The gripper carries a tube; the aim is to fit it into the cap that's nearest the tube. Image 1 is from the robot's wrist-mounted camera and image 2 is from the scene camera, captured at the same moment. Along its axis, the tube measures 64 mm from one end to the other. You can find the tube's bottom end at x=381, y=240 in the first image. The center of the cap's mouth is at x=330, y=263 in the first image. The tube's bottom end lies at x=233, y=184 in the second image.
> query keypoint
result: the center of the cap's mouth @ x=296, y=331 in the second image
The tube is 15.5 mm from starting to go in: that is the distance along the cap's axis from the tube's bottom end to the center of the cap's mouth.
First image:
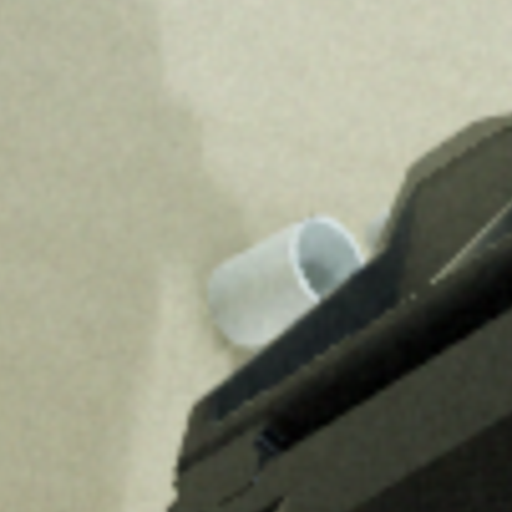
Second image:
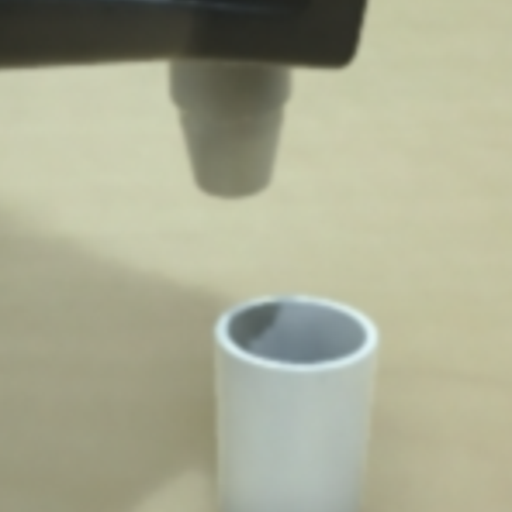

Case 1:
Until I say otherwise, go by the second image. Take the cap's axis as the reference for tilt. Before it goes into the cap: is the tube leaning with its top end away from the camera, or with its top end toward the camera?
toward

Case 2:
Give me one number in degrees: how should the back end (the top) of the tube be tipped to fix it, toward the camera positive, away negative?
-8°
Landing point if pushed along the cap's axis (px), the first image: x=301, y=277
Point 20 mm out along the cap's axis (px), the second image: x=307, y=128
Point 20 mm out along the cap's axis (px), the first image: x=432, y=216

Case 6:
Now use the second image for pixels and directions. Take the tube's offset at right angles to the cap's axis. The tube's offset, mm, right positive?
-6.3 mm
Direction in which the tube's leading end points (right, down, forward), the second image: [0.02, 0.91, 0.41]
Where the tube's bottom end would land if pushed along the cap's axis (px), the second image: x=227, y=342
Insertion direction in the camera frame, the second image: [-0.03, 0.96, 0.28]

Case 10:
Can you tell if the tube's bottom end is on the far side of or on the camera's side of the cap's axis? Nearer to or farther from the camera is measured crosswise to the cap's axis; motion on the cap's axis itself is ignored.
Camera's side

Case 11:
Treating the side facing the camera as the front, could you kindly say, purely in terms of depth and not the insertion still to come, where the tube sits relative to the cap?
In front of it
